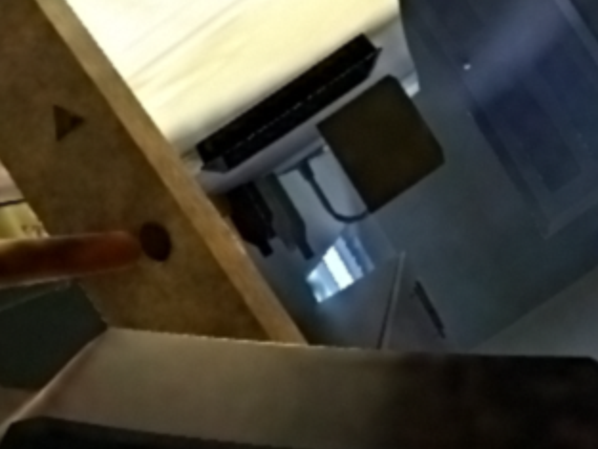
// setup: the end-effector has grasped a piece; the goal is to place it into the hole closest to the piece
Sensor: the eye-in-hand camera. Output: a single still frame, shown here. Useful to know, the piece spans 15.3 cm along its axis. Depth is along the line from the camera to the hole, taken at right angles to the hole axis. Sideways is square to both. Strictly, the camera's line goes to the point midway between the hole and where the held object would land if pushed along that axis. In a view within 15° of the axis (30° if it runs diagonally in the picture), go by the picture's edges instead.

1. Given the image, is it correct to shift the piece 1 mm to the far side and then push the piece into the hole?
Not yet. That move goes the wrong way. Tilt the piece's tail end 6° toward the bottom of the picture and 4° to the near side, pivoting on its leading end. Move the piece 1 mm to the near side. Then push it straight in.
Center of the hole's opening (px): (148, 244)
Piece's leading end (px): (127, 250)
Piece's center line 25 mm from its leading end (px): (78, 256)
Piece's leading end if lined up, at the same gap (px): (133, 250)
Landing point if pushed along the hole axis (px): (142, 243)
